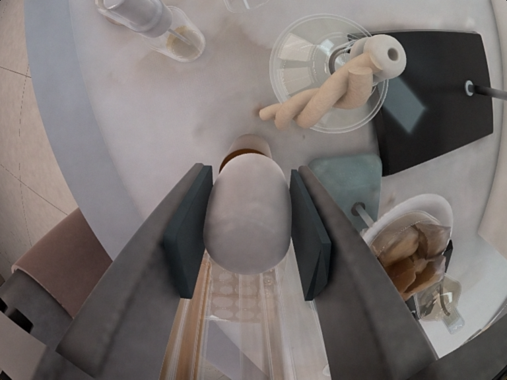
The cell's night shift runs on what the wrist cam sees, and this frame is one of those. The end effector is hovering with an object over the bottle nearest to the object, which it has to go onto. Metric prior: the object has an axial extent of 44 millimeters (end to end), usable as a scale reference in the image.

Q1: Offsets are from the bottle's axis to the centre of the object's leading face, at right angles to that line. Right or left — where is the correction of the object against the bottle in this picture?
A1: Left
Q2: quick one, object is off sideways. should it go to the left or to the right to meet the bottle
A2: to the left
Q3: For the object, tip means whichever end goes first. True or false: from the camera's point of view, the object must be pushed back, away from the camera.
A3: True
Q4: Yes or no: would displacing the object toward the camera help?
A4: No
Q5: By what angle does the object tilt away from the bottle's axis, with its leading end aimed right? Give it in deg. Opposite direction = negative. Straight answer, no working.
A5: 1.7
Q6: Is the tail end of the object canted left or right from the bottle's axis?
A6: left
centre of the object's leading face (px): (251,186)
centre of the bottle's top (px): (247,178)
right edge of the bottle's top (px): (274,179)
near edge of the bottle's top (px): (248,151)
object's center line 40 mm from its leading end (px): (246,241)
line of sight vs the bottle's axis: 20.3°
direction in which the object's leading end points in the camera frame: [0.03, -0.39, 0.92]
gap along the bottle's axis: 23.6 mm
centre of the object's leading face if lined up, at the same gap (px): (245,196)
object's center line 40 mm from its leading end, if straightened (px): (250,242)
